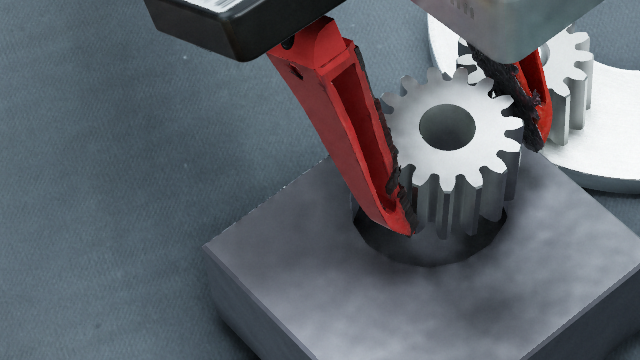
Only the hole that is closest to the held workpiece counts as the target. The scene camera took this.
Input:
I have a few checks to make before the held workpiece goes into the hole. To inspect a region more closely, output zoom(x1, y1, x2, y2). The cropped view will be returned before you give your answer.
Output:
zoom(210, 10, 560, 360)
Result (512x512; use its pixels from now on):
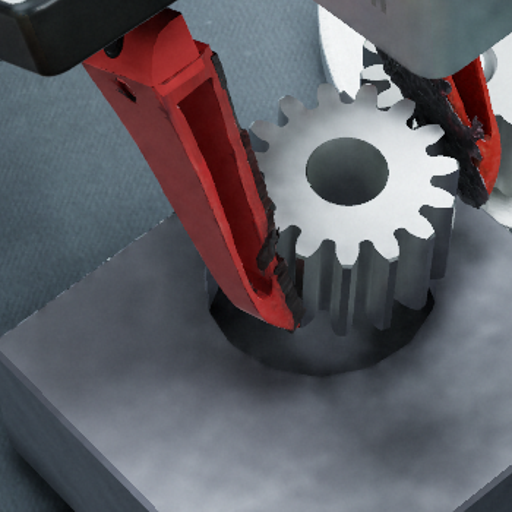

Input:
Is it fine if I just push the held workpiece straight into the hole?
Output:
No. Tilt the held workpiece's back end 3.7° left and 2.9° farther from the camera, pivoting on its bottom. Move the held workpiece 4.4 mm left and 2.1 mm closer to the camera. Then push it straight in.
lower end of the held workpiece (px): [341, 244]
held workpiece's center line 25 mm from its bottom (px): [347, 172]
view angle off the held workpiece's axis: 32.7°
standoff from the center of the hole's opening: 8.1 mm
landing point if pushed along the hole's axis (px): [342, 267]
